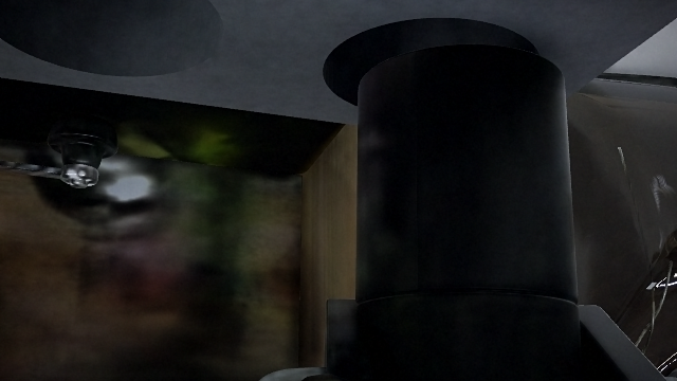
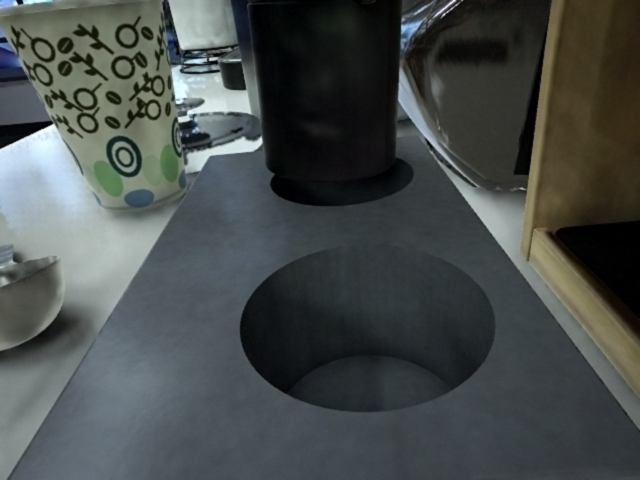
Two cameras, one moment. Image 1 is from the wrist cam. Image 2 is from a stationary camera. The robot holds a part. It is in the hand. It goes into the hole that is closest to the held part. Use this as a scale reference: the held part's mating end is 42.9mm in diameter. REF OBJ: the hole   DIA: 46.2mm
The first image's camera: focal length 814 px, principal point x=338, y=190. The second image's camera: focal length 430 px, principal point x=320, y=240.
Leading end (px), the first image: x=459, y=87
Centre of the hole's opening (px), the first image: x=430, y=73
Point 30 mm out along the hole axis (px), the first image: x=434, y=207
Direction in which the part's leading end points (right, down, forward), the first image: [0.02, -0.96, 0.27]
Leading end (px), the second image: x=329, y=159
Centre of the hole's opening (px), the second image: x=341, y=175
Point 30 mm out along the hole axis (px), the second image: x=333, y=78
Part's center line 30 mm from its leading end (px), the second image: x=326, y=61
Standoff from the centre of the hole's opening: 3.9 mm
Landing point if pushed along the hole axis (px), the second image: x=330, y=170
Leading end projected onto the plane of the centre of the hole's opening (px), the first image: x=458, y=70

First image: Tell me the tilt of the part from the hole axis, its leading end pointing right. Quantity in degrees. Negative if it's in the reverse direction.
1

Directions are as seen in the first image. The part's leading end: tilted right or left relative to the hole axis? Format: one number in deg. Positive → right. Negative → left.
1

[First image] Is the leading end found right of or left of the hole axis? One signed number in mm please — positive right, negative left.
6.0

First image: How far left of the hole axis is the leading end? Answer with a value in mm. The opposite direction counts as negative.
-6.0

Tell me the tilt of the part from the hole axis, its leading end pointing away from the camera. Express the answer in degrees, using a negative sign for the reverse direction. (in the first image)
-3

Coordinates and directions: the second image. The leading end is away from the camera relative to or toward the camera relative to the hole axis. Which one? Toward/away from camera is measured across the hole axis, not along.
Away

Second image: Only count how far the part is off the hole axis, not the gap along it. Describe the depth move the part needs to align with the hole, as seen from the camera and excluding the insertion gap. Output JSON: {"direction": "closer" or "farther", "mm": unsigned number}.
{"direction": "closer", "mm": 5.2}
